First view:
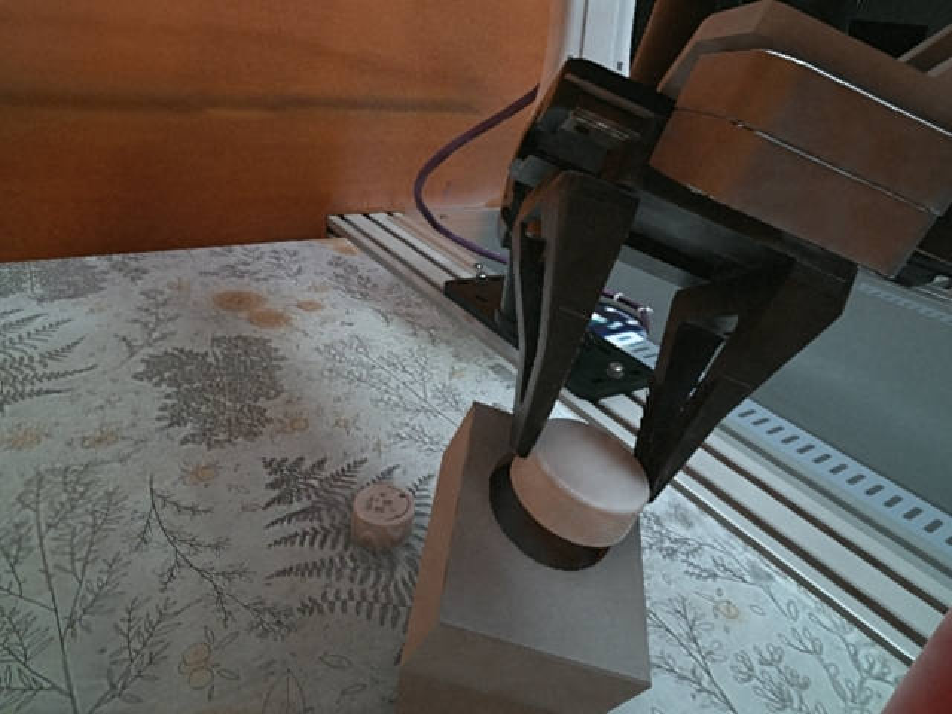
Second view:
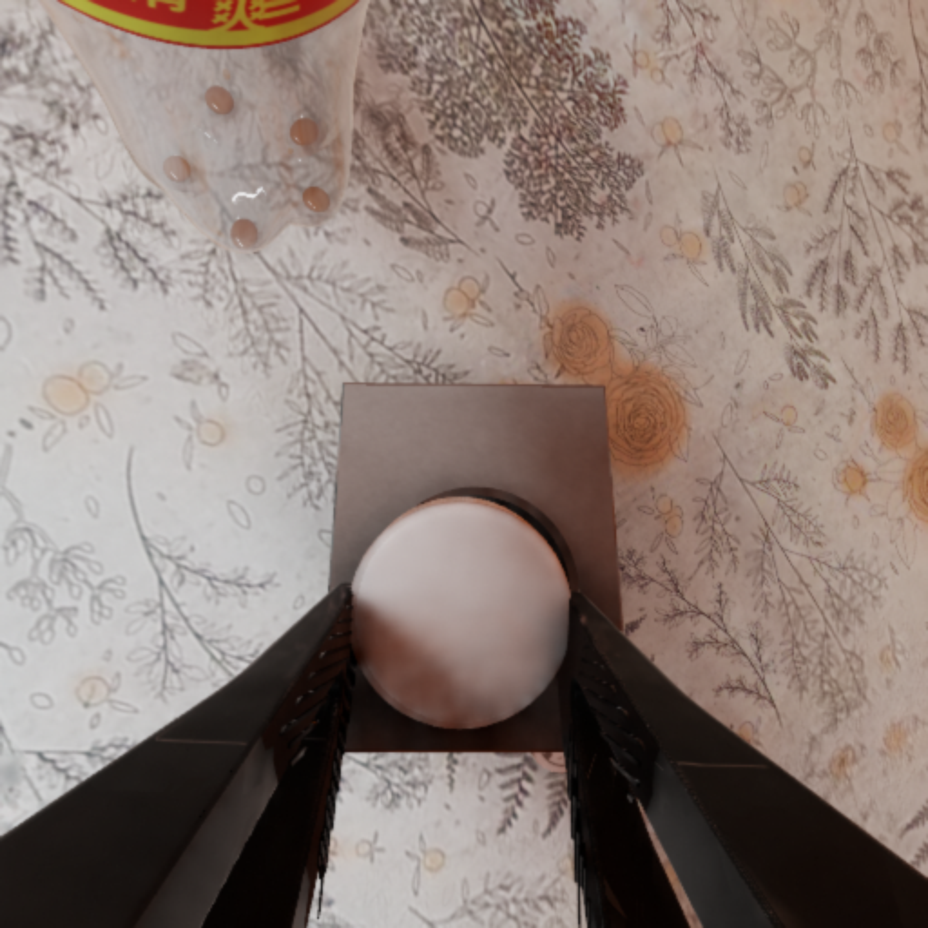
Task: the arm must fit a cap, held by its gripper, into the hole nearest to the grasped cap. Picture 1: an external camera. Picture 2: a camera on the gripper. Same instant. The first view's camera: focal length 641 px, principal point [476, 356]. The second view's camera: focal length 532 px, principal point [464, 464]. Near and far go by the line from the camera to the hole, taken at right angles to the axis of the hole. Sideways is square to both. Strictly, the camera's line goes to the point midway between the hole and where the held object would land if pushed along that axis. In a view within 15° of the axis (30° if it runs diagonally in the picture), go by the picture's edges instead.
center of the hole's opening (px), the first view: [553, 504]
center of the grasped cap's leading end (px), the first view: [570, 493]
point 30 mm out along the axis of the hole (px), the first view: [601, 449]
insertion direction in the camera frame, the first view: [-0.35, 0.65, 0.67]
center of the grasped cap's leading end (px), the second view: [459, 598]
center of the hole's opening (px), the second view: [476, 587]
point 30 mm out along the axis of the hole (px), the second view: [484, 577]
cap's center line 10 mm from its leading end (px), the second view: [460, 609]
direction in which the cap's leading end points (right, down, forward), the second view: [-0.02, 0.05, 1.00]
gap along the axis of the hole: 4 mm
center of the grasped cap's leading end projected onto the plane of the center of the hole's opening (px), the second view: [459, 598]
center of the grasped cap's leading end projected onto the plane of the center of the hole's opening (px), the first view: [563, 501]

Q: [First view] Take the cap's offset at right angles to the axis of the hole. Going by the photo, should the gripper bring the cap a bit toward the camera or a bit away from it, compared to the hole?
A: A bit toward the camera, 4 mm.

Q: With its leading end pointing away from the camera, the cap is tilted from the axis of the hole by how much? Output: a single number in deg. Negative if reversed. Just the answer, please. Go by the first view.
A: -11

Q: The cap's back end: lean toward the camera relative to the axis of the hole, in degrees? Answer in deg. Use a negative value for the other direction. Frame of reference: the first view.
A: -11

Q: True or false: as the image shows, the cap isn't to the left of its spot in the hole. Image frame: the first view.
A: True
